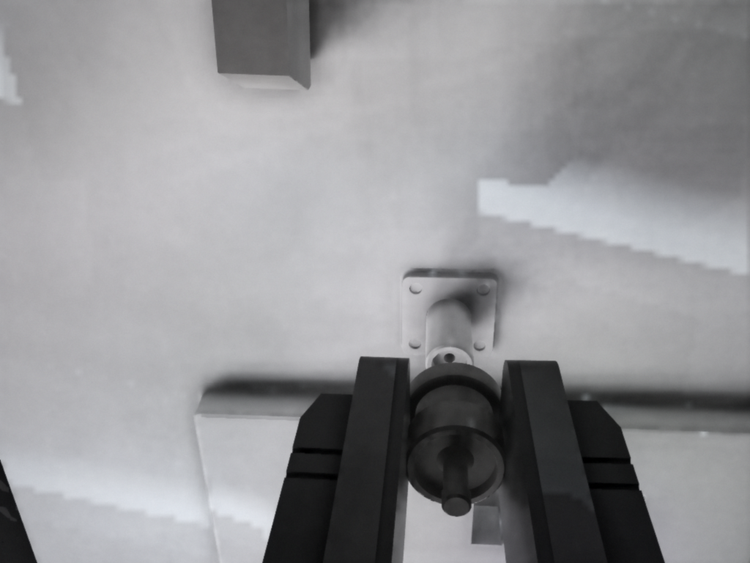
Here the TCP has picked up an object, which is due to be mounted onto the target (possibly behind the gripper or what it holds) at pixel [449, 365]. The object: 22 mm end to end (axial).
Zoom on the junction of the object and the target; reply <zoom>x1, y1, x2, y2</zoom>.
<zoom>290, 213, 640, 563</zoom>
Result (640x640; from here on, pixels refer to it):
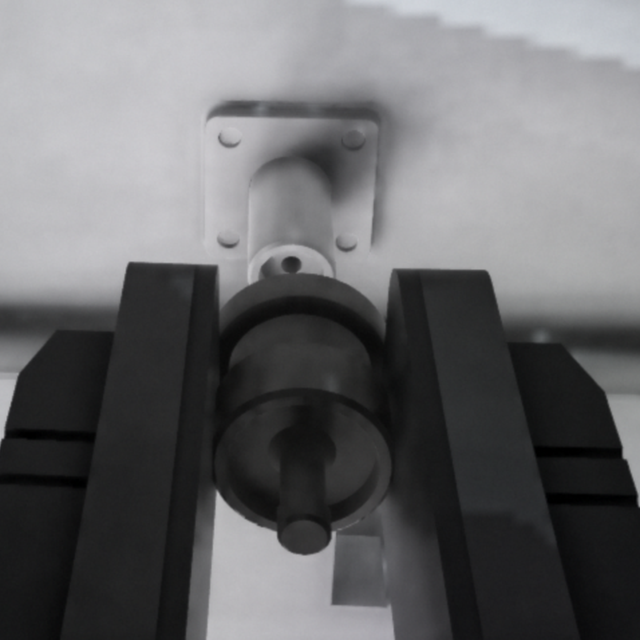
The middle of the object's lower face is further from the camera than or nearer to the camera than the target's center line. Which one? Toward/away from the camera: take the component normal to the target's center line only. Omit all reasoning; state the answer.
Nearer
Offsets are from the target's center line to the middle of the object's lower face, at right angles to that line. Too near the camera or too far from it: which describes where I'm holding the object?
Too near the camera.
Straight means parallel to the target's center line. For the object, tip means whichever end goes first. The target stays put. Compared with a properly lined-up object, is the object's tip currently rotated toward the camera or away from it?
The tip is rotated 4° away from the camera.
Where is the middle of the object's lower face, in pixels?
(299,345)
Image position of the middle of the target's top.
(291,278)
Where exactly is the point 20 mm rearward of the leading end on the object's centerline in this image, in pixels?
(303,515)
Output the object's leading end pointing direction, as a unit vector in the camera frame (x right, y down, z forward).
[0.08, -0.44, 0.89]
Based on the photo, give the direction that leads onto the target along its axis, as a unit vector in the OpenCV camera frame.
[0.07, -0.50, 0.86]
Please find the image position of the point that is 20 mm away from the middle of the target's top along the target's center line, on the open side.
(295,426)
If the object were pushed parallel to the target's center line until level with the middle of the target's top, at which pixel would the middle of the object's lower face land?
(295,240)
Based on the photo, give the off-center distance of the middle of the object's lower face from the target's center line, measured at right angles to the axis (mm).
4 mm
